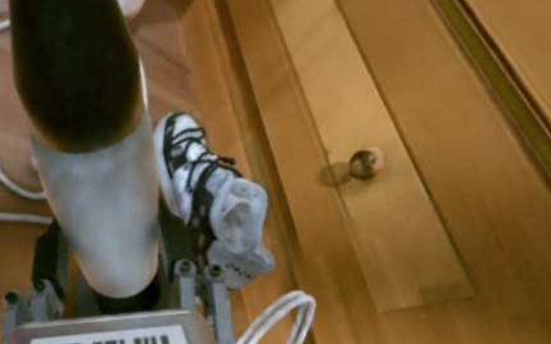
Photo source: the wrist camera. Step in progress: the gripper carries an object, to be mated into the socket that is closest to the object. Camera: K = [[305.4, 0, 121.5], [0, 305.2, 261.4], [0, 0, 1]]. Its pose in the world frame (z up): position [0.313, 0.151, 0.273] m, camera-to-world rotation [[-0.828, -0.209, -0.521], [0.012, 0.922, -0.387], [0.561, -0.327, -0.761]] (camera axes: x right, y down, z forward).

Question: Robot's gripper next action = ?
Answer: Move the object 5.7 mm toward the viewer. Then push it straight in.
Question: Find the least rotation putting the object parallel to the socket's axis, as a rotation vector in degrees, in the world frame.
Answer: [1, 0, -1]
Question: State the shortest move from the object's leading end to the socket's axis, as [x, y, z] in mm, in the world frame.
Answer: [-0.8, 5.5, 1.4]
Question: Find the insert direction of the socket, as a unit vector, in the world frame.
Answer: [-0.64, 0.11, -0.76]
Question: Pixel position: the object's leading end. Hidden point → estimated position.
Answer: [120, 265]
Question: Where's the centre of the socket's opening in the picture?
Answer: [126, 287]
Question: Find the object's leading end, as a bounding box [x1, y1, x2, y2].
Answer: [85, 234, 156, 298]
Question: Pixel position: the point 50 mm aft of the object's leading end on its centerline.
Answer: [111, 227]
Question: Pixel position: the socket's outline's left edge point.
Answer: [92, 295]
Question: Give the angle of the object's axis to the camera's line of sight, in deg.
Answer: 28°
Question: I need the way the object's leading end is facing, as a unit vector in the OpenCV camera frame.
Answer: [0.10, 0.46, 0.88]
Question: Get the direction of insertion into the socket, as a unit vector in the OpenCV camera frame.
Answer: [0.10, 0.48, 0.87]
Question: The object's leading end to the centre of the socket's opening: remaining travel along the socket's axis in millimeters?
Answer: Unclear at this size: about 12 to 38 mm. A closer look would help.
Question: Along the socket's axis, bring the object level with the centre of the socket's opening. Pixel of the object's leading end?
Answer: [124, 281]
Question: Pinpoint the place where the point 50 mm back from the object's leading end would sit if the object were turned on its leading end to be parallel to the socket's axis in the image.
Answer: [111, 226]
